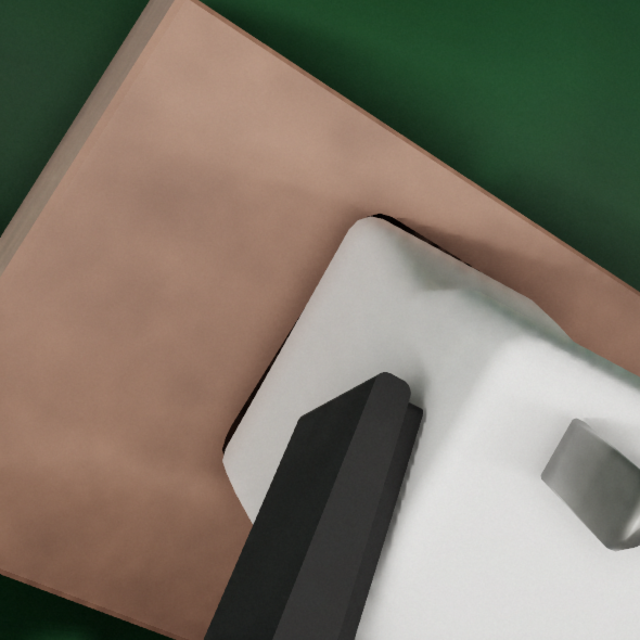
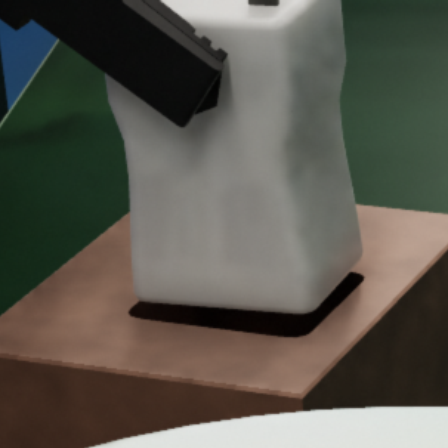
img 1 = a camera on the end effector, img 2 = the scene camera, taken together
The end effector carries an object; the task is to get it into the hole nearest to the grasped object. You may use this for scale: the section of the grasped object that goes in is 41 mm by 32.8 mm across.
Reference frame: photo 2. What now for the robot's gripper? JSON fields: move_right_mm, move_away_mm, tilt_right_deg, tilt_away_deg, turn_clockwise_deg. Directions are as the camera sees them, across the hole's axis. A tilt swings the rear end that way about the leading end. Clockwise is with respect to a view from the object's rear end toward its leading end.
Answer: {"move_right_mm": -1.0, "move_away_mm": -1.4, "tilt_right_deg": 1, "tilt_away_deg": -1, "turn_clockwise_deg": 3}
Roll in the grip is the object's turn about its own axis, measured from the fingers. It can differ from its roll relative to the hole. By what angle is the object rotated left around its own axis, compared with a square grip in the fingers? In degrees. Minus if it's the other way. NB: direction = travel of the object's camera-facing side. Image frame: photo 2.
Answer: -2
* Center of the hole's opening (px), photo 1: (389, 383)
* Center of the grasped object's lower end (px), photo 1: (385, 382)
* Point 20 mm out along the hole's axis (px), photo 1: (429, 428)
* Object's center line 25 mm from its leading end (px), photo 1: (434, 445)
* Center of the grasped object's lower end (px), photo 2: (250, 280)
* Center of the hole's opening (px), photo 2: (247, 294)
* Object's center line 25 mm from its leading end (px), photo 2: (238, 168)
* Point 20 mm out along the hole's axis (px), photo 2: (238, 206)
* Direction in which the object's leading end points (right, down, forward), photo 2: [0.08, 0.91, 0.41]
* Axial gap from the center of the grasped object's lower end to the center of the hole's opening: 0.27 cm
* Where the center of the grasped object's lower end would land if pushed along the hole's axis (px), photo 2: (251, 291)
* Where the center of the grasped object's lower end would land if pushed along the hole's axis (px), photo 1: (380, 377)
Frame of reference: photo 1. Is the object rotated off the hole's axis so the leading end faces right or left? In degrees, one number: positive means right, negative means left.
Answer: 1
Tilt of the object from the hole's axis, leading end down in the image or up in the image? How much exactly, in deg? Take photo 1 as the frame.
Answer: 1 degree up
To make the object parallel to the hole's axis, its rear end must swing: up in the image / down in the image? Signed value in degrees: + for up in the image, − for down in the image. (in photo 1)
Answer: 1
